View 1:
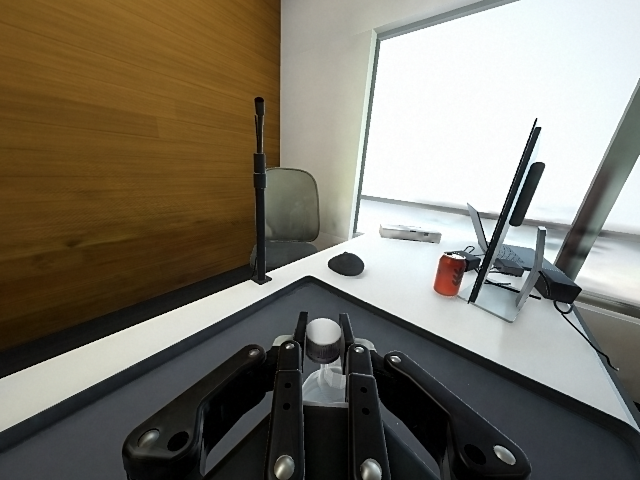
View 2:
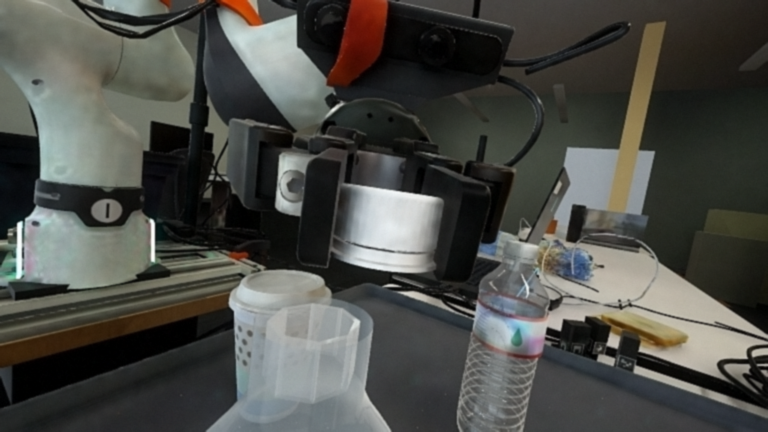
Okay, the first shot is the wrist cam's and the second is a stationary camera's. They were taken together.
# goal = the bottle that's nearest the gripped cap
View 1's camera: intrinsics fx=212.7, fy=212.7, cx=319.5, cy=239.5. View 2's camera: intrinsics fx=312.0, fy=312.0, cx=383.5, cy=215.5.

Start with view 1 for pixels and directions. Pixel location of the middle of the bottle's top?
x=339, y=363
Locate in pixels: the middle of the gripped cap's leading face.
x=322, y=348
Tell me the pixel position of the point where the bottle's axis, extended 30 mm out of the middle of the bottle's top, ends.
x=343, y=331
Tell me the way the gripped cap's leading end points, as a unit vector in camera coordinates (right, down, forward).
[-0.05, 0.94, 0.34]
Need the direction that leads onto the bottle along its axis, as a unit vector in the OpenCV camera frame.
[-0.07, 0.94, 0.32]
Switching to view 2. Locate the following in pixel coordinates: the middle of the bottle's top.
x=315, y=321
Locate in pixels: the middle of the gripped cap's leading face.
x=381, y=257
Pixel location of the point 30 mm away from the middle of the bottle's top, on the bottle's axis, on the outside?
x=330, y=195
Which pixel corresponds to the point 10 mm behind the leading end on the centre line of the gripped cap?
x=387, y=217
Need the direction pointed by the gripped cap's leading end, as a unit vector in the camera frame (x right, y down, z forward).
[-0.15, 0.98, 0.09]
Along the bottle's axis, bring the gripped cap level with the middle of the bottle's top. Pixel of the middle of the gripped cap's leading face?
x=373, y=321
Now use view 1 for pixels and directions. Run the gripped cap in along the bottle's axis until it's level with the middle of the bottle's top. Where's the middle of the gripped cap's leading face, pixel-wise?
x=320, y=365
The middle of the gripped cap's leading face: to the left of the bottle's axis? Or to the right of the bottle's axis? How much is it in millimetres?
left, 13.4 mm
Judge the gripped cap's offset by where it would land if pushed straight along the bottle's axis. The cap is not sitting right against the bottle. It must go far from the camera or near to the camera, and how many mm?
Far from the camera, by 4.3 mm.
